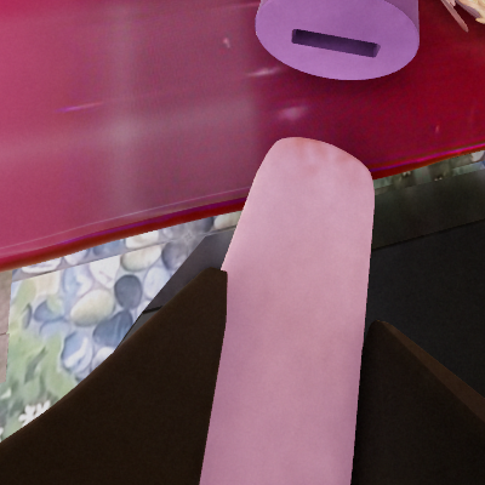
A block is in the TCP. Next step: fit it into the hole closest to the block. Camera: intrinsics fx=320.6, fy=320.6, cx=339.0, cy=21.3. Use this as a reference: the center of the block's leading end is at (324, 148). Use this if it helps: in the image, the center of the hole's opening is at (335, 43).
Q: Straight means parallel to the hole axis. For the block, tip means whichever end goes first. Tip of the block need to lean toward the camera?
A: Yes

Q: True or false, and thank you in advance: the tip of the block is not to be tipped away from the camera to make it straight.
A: True

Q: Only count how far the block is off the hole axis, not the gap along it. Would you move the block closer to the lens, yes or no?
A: No

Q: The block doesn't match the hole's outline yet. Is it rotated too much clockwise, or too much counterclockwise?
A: It's rotated too much clockwise.

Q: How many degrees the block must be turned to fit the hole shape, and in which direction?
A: 11° counterclockwise

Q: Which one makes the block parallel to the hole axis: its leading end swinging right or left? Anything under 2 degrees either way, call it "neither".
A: Left

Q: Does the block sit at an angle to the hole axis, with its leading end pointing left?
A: No
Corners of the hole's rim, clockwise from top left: (291, 28), (382, 44), (375, 58), (291, 43)
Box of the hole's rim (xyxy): [291, 28, 382, 58]
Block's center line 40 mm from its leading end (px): (257, 450)
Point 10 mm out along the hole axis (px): (330, 76)
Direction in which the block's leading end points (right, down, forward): [0.17, -0.63, 0.76]
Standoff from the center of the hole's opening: 28.3 mm
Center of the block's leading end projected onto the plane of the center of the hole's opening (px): (339, 39)
